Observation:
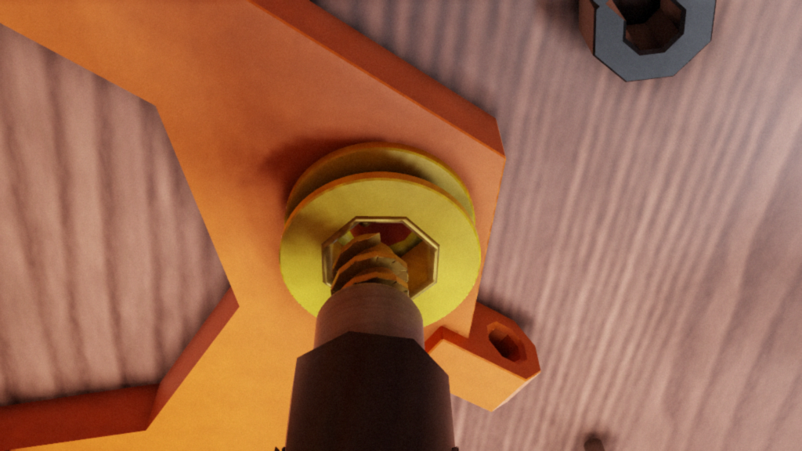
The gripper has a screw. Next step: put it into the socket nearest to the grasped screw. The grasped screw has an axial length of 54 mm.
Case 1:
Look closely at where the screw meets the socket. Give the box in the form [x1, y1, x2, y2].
[220, 111, 560, 451]
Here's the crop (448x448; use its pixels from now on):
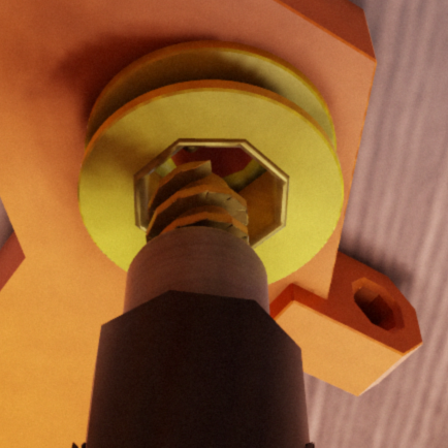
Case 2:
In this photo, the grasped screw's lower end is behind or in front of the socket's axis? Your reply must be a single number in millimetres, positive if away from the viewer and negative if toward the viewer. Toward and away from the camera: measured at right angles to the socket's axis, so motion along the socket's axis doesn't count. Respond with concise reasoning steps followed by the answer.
Leading end at (198,194), socket at (210,202)
Gap along the axis ≈ 0.7 mm
Pushed straight in, it lands at (198,190)
Its miss has a component of 12.1 px toward the viewer
Scale that way ≈ 6.13 px/mm
Offset = 12.1 / 6.13 = 2.0 mm
Final answer: -2.0
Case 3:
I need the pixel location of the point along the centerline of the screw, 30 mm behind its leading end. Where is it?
(195,379)
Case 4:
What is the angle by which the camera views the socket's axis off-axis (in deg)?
39°
